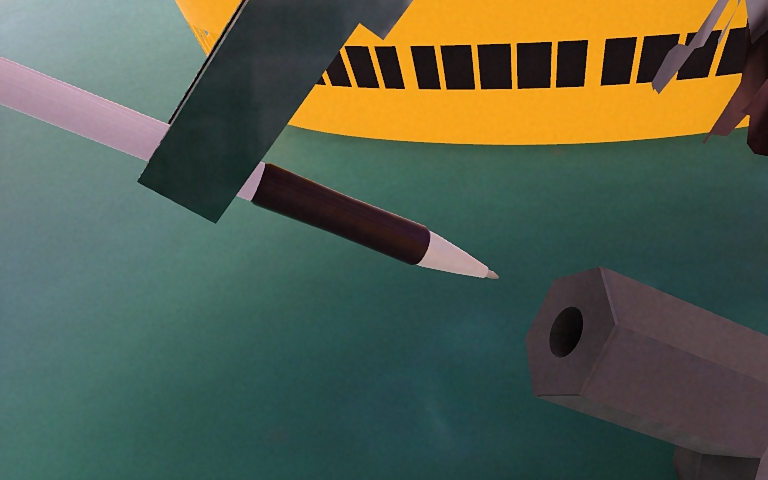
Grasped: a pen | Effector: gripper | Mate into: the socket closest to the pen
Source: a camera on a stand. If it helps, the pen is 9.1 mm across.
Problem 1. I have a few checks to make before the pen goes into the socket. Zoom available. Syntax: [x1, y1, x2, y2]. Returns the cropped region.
[360, 180, 620, 440]
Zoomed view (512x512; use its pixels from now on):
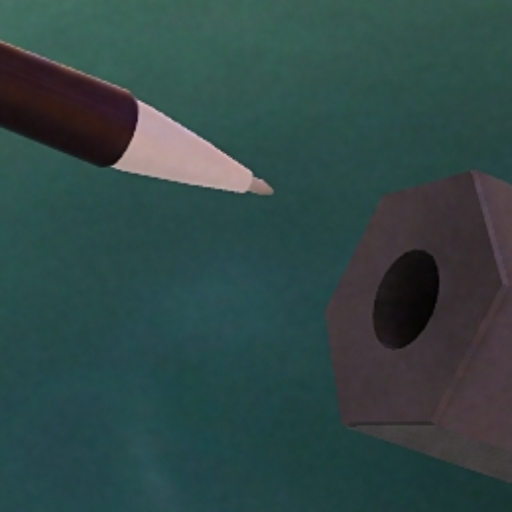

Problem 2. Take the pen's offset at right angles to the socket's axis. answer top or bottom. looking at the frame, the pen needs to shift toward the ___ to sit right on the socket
bottom

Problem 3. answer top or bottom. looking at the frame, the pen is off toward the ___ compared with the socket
top

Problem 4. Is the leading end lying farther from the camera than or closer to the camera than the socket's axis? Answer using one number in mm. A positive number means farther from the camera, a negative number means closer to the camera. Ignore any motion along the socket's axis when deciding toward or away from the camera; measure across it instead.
+5

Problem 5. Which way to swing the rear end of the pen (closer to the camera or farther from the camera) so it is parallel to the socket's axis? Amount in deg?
Farther, 1°
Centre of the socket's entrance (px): (405, 298)
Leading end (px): (271, 192)
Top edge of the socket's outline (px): (423, 249)
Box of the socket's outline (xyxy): [372, 249, 438, 349]
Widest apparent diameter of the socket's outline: 104 px
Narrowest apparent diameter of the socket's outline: 59 px
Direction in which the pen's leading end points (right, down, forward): [0.89, 0.35, 0.29]
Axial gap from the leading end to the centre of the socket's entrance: 18 mm
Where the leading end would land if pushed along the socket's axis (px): (401, 243)
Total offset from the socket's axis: 8 mm
